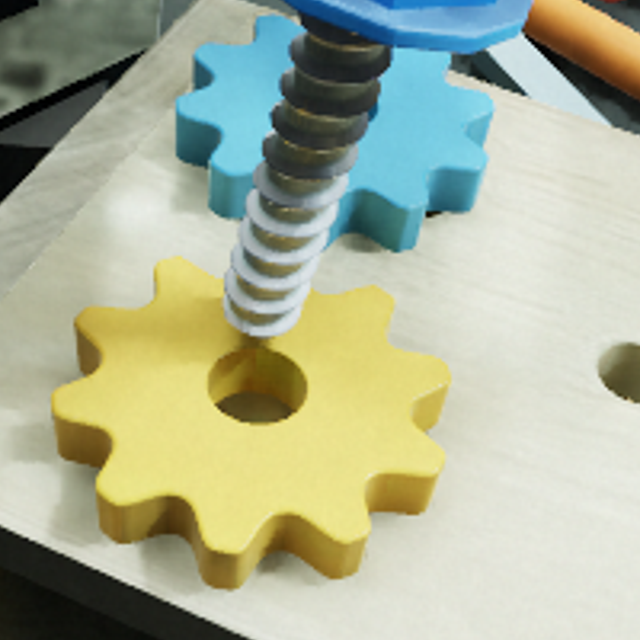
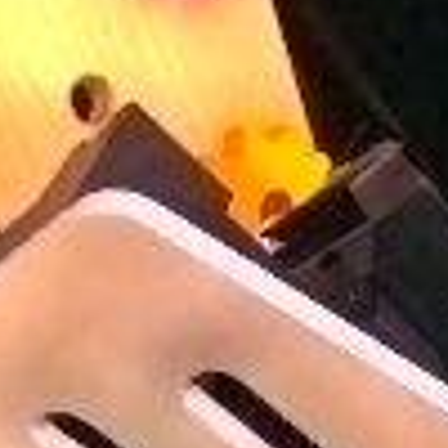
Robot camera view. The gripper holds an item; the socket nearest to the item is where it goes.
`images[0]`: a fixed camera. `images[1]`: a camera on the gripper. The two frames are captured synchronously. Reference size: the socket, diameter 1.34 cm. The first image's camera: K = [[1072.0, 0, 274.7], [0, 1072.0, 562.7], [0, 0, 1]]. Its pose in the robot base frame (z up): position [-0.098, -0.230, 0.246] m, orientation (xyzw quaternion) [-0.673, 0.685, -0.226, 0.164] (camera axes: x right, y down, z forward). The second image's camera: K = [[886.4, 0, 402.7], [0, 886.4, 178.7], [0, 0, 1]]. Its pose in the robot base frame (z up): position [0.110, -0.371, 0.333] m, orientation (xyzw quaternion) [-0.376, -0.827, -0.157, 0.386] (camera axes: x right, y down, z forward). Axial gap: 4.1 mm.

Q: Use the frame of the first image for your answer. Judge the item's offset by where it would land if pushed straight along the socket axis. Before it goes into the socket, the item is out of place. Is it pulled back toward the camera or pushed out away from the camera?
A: Pushed out

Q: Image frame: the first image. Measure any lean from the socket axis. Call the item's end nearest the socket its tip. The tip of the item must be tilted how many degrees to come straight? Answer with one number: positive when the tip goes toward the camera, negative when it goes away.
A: -5°

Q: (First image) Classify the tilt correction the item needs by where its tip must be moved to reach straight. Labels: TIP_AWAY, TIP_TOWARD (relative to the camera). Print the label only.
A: TIP_AWAY

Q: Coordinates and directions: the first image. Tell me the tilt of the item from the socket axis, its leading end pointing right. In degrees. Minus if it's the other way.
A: -10

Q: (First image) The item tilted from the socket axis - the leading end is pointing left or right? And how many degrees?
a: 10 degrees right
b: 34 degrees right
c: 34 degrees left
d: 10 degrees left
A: d
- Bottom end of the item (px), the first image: (257, 314)
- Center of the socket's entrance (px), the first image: (257, 384)
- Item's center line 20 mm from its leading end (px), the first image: (297, 187)
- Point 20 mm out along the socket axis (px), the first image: (268, 271)
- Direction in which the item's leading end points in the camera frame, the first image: [-0.26, 0.58, 0.77]
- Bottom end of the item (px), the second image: (271, 237)
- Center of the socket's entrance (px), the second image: (277, 213)
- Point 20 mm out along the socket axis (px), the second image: (325, 212)
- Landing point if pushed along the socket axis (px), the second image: (262, 237)
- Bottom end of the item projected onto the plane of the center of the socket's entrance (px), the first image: (255, 335)
